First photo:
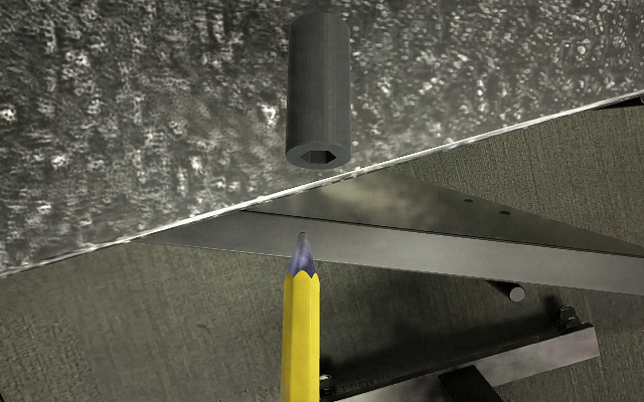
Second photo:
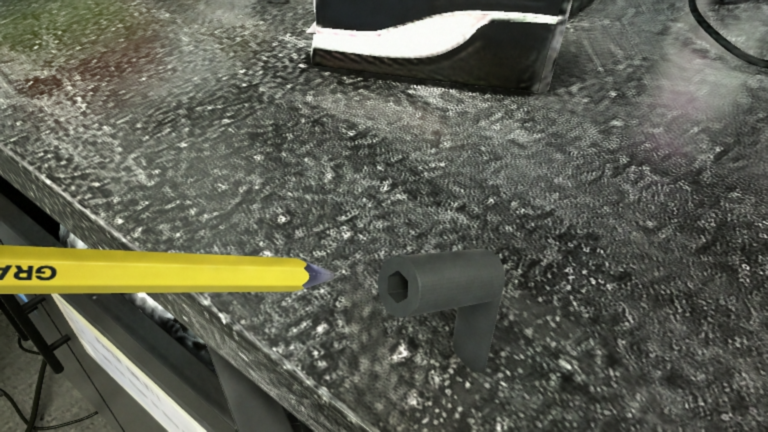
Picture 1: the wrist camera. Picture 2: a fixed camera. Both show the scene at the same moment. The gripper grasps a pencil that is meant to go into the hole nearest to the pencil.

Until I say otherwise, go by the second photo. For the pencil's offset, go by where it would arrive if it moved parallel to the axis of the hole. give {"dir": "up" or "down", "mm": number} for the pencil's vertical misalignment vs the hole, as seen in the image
{"dir": "up", "mm": 5}

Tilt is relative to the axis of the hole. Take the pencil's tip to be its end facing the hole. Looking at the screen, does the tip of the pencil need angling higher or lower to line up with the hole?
Higher

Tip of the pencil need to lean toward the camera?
Yes
